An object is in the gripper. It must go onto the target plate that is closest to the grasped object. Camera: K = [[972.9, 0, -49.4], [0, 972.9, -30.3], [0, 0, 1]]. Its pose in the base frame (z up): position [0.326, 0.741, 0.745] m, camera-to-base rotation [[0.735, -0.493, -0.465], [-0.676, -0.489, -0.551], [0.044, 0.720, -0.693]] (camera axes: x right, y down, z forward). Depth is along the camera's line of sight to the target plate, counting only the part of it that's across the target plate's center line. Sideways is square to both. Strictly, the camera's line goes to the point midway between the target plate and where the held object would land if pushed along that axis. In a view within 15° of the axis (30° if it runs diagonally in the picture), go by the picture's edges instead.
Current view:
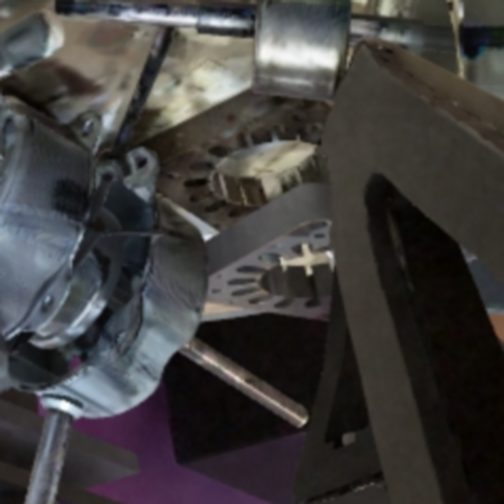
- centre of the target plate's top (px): (270, 173)
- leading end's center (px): (316, 242)
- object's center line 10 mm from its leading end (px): (323, 269)
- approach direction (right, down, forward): [-0.04, -0.72, 0.69]
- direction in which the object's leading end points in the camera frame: [-0.02, -0.79, 0.62]
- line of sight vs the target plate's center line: 61°
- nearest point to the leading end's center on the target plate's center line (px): (294, 249)
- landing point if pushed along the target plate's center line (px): (290, 166)
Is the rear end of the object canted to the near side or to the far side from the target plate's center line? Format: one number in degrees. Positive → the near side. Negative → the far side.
-5
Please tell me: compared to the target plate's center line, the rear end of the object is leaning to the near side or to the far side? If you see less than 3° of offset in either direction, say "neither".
far side
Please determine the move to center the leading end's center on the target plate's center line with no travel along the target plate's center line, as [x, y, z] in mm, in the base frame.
[-8.1, 0.8, 0.0]
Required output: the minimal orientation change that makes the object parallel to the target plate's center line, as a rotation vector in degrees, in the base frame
[-3, 5, 0]
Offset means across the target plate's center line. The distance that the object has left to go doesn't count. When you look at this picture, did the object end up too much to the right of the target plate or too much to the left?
right
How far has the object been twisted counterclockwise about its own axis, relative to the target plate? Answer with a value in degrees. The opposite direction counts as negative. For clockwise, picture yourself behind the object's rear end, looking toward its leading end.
23
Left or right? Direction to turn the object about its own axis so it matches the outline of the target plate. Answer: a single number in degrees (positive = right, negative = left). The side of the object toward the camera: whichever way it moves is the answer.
23
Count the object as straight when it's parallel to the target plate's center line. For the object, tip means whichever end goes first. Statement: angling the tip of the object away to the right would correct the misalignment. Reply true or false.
false
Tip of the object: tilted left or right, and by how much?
Right by 4°
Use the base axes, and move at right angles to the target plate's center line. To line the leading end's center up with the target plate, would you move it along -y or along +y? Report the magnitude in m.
+y, 0.0008 m
